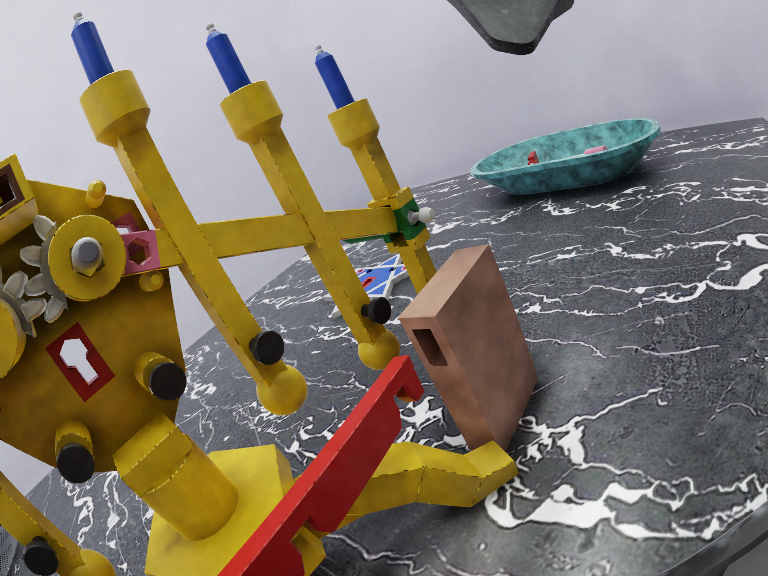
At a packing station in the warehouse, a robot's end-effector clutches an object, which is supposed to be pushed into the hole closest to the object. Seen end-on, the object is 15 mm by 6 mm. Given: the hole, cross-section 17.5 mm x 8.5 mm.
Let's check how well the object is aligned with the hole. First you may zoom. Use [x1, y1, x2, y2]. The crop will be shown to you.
[300, 240, 560, 500]
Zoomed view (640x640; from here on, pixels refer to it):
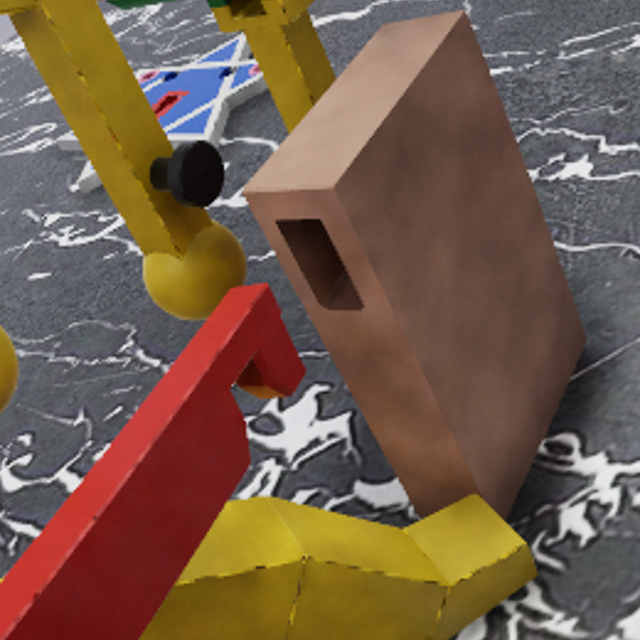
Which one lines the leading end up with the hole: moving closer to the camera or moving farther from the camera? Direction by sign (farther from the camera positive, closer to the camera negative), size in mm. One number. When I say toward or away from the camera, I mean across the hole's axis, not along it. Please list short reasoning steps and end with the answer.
Leading end at [271, 330], hole at [321, 266]
Gap along the axis ≈ 16.0 mm
Pushed straight in, it lands at [328, 253]
Its miss has a component of 15.0 px closer to the camera
Scale that way ≈ 4.18 px/mm
Offset = 15.0 / 4.18 = 3.6 mm
So: 3.6
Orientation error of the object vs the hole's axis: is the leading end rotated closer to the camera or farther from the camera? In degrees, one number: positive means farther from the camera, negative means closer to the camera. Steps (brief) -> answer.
If it were straight, the object would be seen about 58° from end-on
It's seen about 45° from end-on
Its back end leans 58 - 45 = 13° closer to the camera, so its leading end points farther from the camera
So: 13
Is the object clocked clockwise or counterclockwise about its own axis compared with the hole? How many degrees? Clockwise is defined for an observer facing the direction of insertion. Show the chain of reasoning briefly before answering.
Across its leading end, its midline runs from [249, 284] to [292, 374]
Matched to the hole, that would run from [250, 284] to [291, 374]
So it's rolled about 2° counterclockwise
So: 2° counterclockwise
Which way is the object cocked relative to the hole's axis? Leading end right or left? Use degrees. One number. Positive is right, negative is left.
-2
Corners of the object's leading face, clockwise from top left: [230, 287], [268, 281], [311, 372], [274, 375]
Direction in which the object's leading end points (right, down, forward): [0.44, -0.43, 0.79]
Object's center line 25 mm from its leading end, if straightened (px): [164, 470]
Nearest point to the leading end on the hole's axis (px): [265, 342]
